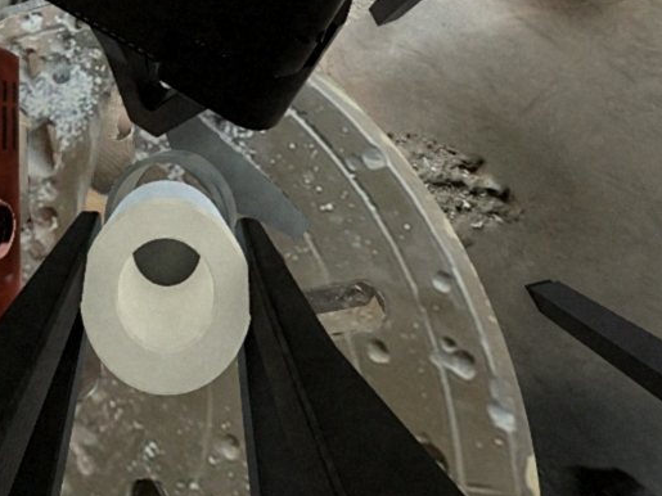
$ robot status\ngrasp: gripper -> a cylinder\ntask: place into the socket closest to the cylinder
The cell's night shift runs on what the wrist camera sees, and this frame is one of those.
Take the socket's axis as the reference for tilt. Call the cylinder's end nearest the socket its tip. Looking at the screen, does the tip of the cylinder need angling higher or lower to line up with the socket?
Higher
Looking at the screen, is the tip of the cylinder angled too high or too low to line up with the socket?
Too low
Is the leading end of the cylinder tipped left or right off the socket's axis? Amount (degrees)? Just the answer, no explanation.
15 degrees left
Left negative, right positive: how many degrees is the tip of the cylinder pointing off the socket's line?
-15°
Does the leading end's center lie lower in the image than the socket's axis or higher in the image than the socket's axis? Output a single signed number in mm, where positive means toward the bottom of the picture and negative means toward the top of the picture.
4
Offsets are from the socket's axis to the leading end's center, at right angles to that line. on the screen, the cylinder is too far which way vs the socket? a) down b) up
a
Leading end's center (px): (166, 245)
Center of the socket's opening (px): (163, 223)
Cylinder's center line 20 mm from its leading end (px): (166, 270)
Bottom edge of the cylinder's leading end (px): (166, 317)
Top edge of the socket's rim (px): (163, 162)
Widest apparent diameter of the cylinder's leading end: 137 px
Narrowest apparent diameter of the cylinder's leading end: 123 px
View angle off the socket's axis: 21 degrees
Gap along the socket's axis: 8 mm
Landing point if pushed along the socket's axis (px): (173, 237)
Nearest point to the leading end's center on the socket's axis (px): (155, 230)
